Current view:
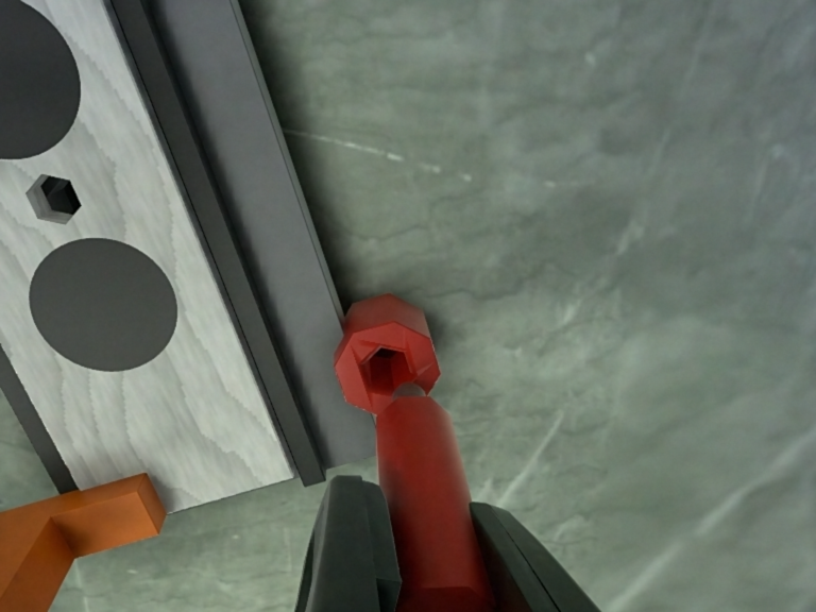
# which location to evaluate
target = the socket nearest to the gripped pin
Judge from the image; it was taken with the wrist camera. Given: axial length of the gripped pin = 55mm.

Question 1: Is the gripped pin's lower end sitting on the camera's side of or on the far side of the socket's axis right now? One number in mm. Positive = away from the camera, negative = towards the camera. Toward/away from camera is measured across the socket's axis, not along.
3.5
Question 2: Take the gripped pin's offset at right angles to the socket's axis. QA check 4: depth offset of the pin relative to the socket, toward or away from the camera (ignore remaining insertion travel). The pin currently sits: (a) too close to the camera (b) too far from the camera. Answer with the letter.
b
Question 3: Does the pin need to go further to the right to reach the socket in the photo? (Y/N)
N
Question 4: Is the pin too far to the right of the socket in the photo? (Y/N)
Y
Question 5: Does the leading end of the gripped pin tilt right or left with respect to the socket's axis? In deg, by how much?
right, 1°
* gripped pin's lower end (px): (407, 390)
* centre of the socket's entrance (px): (388, 371)
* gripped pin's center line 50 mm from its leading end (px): (437, 596)
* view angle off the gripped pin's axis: 28°
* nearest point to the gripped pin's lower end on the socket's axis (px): (388, 376)
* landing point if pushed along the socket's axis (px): (406, 385)
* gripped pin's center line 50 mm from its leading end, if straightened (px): (443, 593)
